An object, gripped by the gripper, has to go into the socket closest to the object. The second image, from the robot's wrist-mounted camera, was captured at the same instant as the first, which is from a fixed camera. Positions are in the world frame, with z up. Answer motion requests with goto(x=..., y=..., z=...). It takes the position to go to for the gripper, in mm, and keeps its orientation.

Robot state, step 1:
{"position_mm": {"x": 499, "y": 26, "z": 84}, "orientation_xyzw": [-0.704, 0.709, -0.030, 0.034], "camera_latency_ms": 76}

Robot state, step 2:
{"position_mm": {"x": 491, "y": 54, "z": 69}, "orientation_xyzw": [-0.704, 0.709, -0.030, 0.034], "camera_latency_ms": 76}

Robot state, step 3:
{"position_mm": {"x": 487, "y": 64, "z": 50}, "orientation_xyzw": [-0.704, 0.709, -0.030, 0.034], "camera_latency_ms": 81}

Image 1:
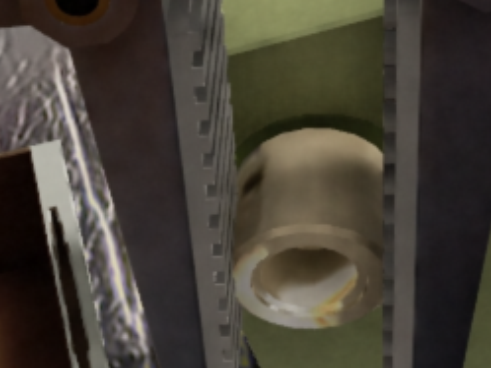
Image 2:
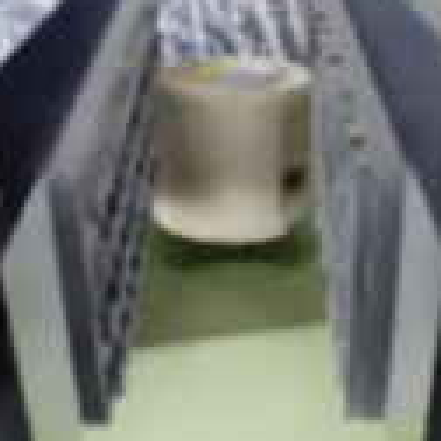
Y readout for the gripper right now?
64 mm

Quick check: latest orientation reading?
[-0.704, 0.709, -0.030, 0.034]
